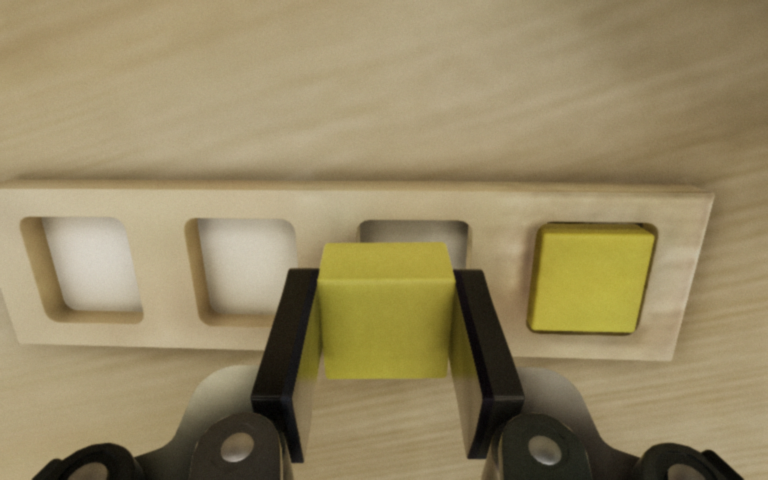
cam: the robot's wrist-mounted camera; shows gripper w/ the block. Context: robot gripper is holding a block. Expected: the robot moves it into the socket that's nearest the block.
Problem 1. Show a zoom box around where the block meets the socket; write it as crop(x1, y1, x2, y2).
crop(260, 100, 580, 420)
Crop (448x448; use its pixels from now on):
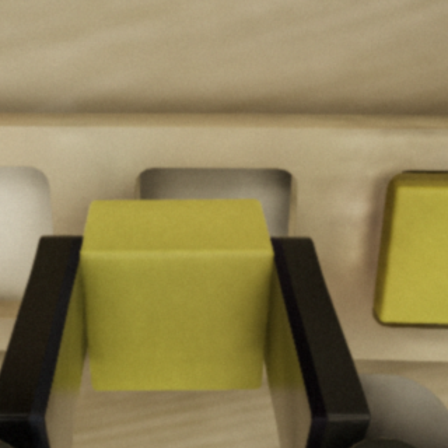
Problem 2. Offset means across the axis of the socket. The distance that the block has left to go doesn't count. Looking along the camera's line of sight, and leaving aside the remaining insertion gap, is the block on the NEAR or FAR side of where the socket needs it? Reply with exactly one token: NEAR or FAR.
NEAR
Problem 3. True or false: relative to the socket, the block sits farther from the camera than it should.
False
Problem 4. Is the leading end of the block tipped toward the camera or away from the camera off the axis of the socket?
toward
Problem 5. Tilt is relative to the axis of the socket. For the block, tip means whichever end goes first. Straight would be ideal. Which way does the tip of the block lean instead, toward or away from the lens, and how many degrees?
Toward the lens, 10°
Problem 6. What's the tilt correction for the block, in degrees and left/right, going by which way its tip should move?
4° right
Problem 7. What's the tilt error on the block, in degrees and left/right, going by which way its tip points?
4° left
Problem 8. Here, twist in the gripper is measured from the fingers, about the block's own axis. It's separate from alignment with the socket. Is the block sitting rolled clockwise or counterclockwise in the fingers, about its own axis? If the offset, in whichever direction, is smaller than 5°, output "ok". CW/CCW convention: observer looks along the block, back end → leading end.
ok
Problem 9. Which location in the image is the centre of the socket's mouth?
[214, 249]
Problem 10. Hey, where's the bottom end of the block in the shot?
[175, 266]
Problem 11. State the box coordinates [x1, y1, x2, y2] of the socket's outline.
[133, 167, 298, 325]
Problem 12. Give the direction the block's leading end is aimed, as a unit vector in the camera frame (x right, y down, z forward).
[-0.01, -0.49, 0.87]
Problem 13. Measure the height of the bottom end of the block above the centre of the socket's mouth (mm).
13.5
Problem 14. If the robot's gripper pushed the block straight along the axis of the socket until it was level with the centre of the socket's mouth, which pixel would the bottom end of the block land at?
[179, 238]
